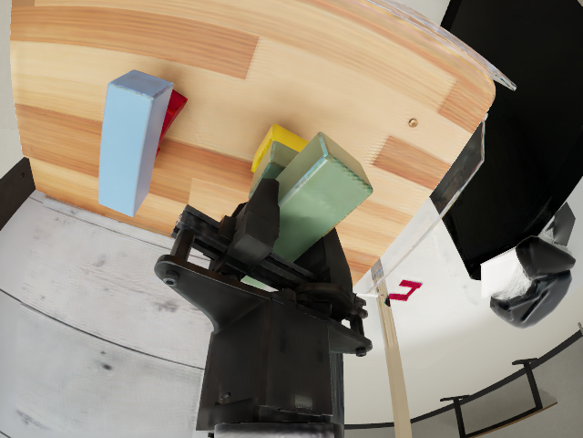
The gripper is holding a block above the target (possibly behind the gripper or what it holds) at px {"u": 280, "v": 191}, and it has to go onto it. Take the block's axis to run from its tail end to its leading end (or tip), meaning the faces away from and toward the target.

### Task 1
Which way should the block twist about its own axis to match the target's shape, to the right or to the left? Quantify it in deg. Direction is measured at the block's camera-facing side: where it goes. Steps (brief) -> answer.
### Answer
Across its leading end, its midline runs from [266, 188] to [307, 215]
Matched to the target, that would run from [262, 193] to [311, 211]
So it's rolled about 14° to the right
=> 14° left
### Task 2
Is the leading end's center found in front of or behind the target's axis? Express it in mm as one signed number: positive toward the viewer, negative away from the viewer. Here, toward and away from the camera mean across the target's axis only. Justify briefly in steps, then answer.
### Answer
Leading end at [287, 202], target at [280, 191]
Gap along the axis ≈ 5.8 mm
Pushed straight on, it lands at [287, 196]
Its miss has a component of 4.1 px away from the viewer
Scale that way ≈ 1.4 px/mm
Offset = 4.1 / 1.4 = 2.9 mm
=> -2.9
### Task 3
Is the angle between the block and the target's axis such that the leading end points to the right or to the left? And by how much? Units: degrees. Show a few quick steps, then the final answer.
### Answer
Leading end at [287, 202]
20 mm back along its center line: [288, 224]
If it were straight, that would be at [286, 226]
The difference has a component of 2.2 px to the right
At about 1.97 px/mm, that's 2.2 / 1.97 = 1.1 mm
Its tail end leans asin(1.1 / 20) = 3° that way, so its leading end points to the left
=> 3° left
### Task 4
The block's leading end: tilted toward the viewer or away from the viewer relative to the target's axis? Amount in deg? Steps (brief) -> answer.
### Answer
Leading end at [287, 202]
20 mm back along its center line: [288, 224]
If it were straight, that would be at [286, 226]
The difference has a component of 1.9 px toward the viewer
At about 1.45 px/mm, that's 1.9 / 1.45 = 1.3 mm
Its tail end leans asin(1.3 / 20) = 4° that way, so its leading end points away from the viewer
=> 4° away
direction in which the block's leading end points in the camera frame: [-0.04, -0.61, 0.79]
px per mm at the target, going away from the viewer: 1.4
